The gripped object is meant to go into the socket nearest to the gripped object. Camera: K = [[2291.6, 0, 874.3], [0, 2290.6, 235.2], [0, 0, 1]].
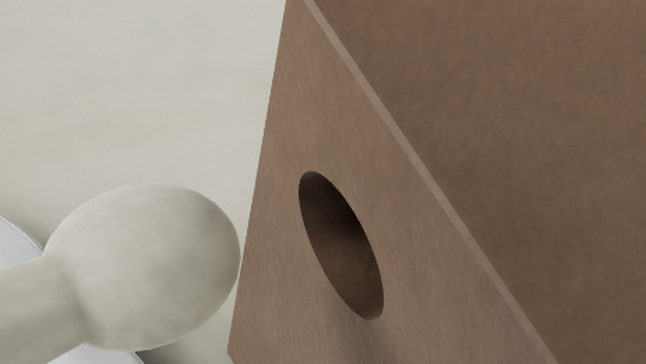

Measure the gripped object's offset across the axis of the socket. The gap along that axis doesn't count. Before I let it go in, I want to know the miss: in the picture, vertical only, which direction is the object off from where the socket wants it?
Up
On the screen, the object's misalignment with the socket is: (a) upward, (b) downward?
(a) upward
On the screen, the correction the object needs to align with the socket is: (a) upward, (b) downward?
(b) downward
